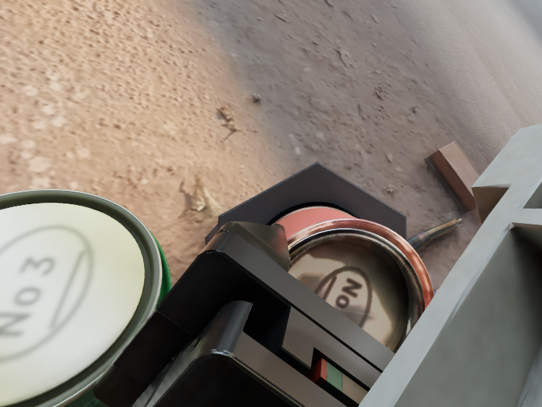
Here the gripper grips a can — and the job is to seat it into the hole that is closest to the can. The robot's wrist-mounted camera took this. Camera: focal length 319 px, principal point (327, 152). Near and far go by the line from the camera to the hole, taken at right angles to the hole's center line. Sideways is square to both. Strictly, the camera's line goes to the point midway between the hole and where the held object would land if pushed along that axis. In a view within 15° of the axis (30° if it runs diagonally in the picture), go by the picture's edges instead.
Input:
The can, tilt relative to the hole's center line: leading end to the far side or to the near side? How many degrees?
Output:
near side, 3°

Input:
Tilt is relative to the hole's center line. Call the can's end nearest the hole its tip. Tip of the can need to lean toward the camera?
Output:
No

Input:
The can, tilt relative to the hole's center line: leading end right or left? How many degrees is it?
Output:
left, 1°

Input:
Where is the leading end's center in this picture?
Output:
(316, 273)

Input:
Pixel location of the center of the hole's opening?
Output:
(315, 272)

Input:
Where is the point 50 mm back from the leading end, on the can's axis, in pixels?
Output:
(334, 306)

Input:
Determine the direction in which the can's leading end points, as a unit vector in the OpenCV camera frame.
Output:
[-0.19, 0.08, 0.98]

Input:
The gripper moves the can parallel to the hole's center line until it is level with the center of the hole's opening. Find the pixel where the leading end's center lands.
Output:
(315, 272)
